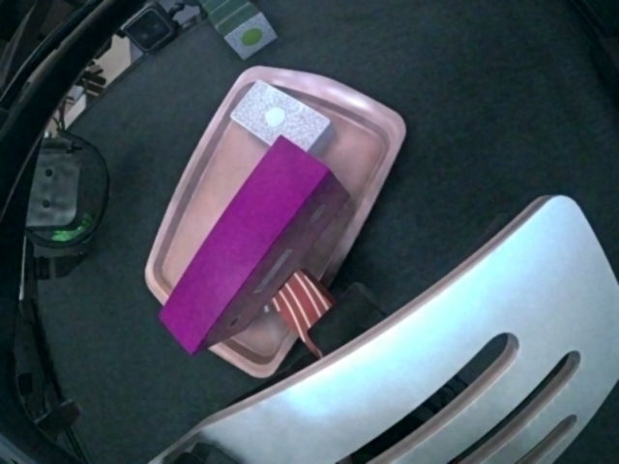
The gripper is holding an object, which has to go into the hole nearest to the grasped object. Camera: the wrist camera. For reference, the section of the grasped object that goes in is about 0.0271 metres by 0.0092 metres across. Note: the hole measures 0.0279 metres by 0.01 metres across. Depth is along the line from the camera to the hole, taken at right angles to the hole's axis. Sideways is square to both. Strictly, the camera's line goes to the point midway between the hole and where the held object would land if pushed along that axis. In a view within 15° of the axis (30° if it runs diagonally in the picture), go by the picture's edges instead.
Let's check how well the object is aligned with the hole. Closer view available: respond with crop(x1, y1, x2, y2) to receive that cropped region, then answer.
crop(260, 220, 360, 320)
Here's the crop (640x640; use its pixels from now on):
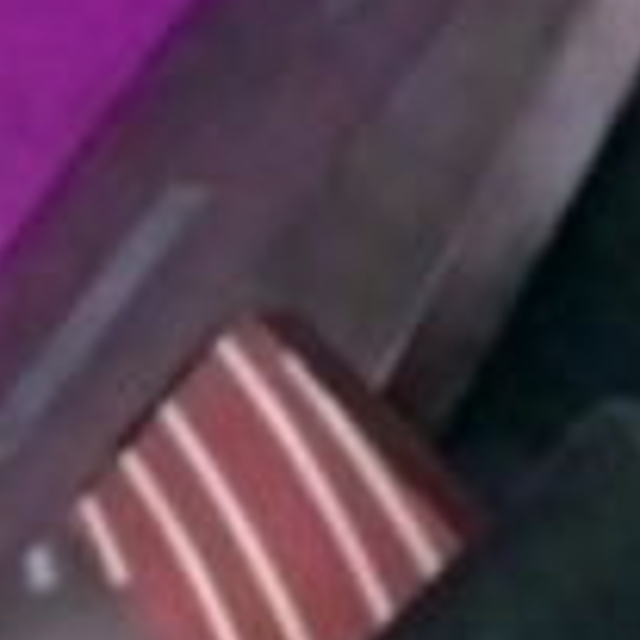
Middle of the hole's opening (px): (84, 328)
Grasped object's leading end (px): (177, 413)
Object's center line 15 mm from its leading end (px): (286, 538)
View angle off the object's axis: 72.5 degrees
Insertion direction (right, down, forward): [-0.74, -0.62, 0.26]
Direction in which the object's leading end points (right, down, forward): [-0.64, -0.66, 0.38]
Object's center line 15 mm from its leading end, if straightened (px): (304, 525)
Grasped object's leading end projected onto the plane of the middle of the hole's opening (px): (84, 329)
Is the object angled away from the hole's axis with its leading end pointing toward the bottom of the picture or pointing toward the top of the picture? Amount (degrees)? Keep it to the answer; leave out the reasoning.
7.1 degrees up
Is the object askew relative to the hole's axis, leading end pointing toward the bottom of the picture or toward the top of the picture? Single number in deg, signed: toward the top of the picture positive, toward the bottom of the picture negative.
7.1
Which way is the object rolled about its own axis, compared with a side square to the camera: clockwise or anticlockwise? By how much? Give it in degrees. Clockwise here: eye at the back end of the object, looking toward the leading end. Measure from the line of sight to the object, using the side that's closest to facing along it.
25.5 degrees anticlockwise
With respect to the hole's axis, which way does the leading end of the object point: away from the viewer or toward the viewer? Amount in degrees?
6.4 degrees away
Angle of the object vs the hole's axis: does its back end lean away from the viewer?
No
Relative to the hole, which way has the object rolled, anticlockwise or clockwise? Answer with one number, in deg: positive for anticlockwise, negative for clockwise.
5.4
